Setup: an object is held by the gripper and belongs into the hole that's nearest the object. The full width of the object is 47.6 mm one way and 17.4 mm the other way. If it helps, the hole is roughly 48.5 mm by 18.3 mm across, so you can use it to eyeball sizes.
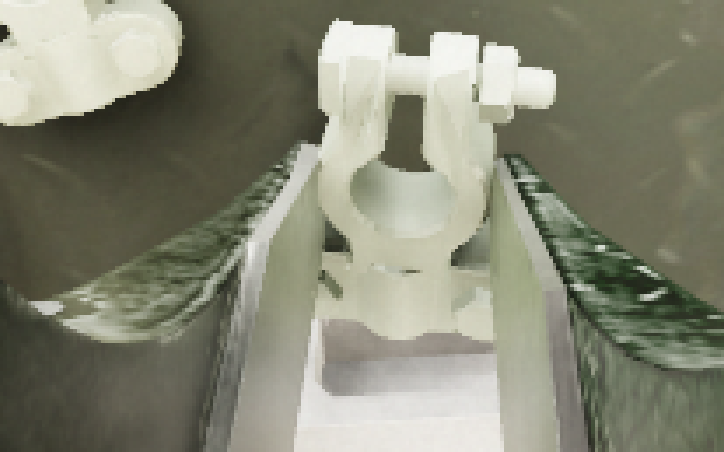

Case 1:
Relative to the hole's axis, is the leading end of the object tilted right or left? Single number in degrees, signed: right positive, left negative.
-1
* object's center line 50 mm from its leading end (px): (408, 104)
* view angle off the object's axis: 36 degrees
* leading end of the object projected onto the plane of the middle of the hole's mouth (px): (398, 350)

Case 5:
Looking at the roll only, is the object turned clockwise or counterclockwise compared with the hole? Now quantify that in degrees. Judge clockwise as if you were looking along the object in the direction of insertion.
clockwise, 12 degrees

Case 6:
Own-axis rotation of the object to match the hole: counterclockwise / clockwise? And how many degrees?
counterclockwise, 12 degrees

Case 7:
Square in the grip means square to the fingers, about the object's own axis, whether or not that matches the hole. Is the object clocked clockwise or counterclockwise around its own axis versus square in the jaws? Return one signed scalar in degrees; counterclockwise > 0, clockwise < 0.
-6
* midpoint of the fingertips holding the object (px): (405, 143)
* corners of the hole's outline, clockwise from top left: (314, 316), (545, 304), (564, 383), (314, 398)
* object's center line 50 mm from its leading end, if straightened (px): (403, 106)
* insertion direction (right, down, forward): [-0.01, 0.78, 0.62]

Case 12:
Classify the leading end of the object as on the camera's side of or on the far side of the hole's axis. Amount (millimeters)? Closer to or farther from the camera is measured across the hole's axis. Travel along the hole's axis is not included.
camera's side, 0.8 mm
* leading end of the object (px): (399, 303)

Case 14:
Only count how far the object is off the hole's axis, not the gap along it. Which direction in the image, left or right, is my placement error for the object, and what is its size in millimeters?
Left, 7.4 mm

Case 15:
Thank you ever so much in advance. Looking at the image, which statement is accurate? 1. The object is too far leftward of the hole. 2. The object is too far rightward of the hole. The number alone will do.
1
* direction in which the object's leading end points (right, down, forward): [-0.03, 0.79, 0.62]
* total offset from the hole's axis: 7.4 mm
